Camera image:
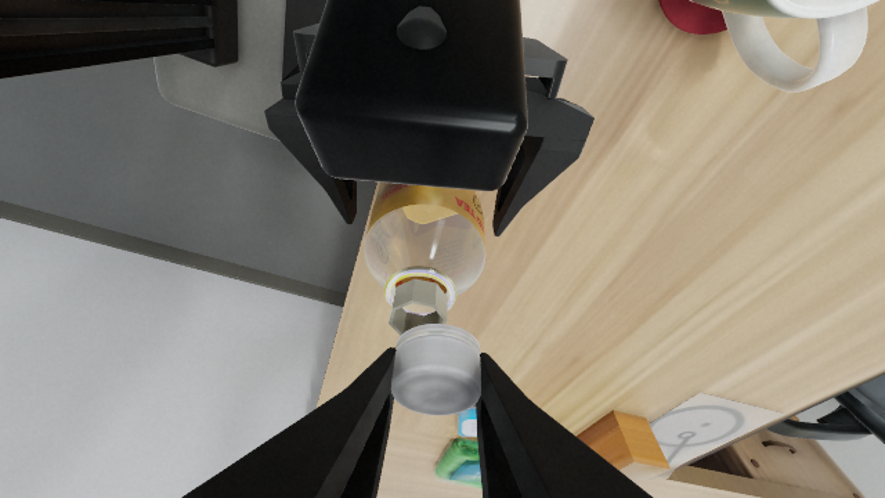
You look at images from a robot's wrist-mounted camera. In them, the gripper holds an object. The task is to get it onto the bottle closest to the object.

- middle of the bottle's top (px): x=417, y=321
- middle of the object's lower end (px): x=437, y=351
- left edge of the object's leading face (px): x=395, y=348
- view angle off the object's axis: 55°
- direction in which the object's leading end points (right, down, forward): [0.03, -0.60, 0.80]
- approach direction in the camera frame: [0.02, -0.59, 0.80]
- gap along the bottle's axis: 16.8 mm
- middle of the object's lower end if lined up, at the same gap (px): x=413, y=357
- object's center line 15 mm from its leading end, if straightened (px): x=436, y=392
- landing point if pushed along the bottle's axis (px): x=439, y=314
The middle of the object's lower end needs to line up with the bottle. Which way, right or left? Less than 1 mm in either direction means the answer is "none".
left
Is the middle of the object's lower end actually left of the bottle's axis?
no
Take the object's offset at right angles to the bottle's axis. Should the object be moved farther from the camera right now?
Yes
